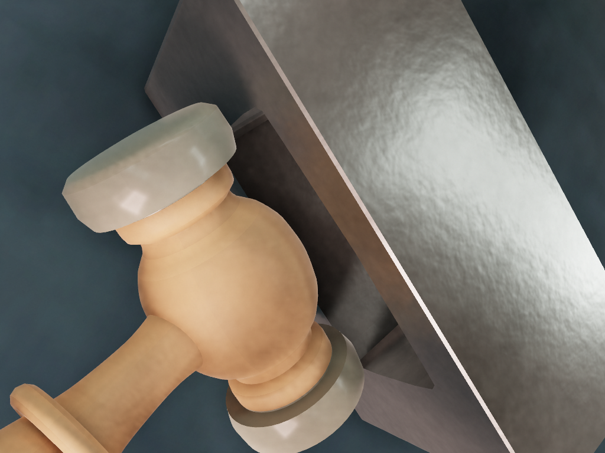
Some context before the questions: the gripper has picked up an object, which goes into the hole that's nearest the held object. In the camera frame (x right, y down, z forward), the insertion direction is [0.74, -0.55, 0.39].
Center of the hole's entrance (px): (317, 258)
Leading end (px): (280, 235)
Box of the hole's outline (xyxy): [211, 99, 443, 394]
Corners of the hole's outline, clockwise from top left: (211, 143), (259, 99), (443, 394), (357, 367)
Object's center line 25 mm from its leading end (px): (208, 306)
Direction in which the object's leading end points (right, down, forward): [0.58, -0.58, 0.57]
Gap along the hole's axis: 5 mm
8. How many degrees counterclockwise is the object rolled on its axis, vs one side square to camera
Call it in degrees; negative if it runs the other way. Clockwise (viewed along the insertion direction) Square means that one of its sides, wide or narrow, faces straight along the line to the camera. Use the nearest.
-27
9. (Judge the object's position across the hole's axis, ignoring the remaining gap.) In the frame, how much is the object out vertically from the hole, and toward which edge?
10 mm, toward the top edge
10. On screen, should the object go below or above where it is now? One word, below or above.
below
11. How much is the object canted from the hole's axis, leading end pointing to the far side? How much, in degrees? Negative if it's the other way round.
12
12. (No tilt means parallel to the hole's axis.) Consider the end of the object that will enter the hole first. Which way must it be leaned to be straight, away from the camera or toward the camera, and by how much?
Toward the camera, 12°
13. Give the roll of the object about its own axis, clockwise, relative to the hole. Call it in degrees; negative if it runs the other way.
14
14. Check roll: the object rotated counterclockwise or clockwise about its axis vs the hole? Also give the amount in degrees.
Clockwise, 14°
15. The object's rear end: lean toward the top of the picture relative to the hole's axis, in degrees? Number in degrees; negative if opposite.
-8
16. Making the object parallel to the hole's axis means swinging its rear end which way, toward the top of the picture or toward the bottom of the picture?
Up
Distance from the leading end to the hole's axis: 10 mm
